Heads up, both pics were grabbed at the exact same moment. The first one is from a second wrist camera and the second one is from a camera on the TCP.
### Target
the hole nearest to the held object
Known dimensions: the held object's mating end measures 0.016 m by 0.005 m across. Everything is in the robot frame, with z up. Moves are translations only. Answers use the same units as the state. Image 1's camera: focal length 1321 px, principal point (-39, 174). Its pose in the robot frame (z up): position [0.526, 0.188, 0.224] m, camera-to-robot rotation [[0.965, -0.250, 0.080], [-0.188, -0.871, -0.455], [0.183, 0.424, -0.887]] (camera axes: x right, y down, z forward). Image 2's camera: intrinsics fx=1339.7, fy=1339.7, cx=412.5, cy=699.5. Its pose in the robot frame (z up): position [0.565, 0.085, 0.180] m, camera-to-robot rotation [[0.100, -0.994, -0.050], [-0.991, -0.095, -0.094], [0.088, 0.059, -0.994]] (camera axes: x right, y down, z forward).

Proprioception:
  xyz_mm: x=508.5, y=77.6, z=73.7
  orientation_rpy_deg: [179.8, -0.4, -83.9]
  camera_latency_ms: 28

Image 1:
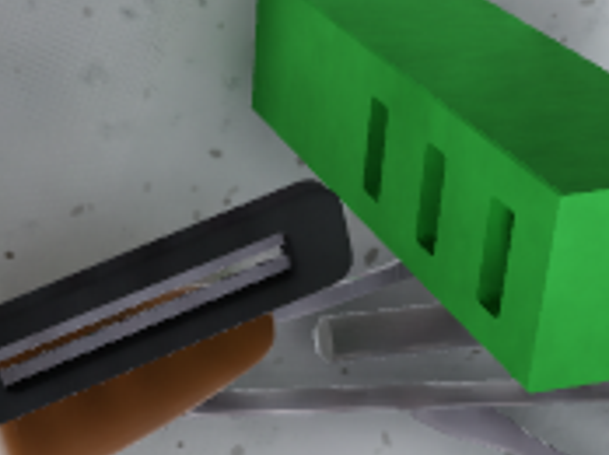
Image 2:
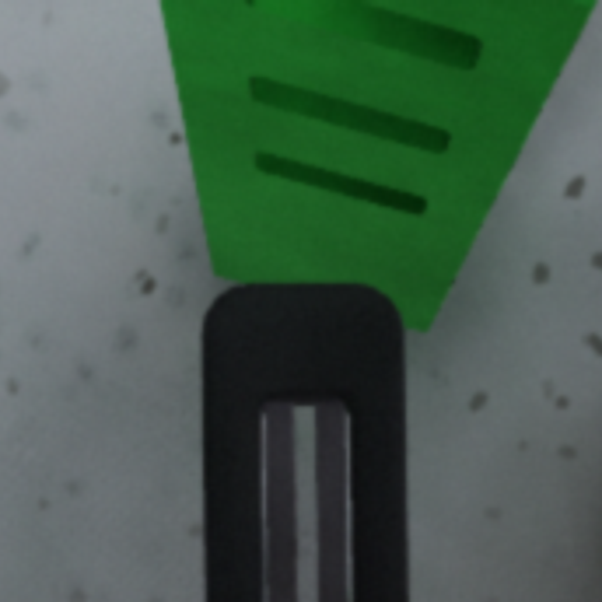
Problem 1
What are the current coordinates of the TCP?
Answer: x=508.5, y=77.6, z=73.7
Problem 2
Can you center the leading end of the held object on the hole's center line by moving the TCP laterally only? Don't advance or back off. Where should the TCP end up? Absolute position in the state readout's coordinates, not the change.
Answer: x=508.5, y=77.4, z=70.1
